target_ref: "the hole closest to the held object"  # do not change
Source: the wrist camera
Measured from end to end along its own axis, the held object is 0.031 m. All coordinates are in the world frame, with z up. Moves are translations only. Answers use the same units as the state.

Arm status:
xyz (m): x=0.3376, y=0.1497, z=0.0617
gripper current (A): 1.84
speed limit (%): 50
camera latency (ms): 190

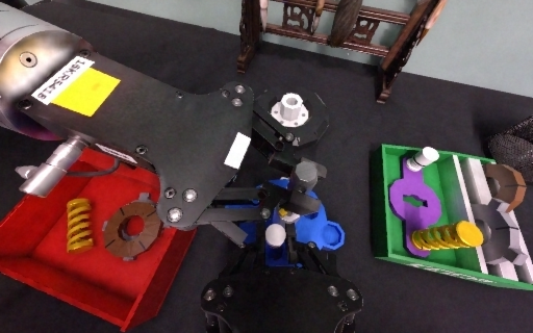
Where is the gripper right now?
x=0.3376, y=0.1497, z=0.0617
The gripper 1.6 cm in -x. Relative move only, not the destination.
x=-0.0160, y=0.0000, z=0.0000
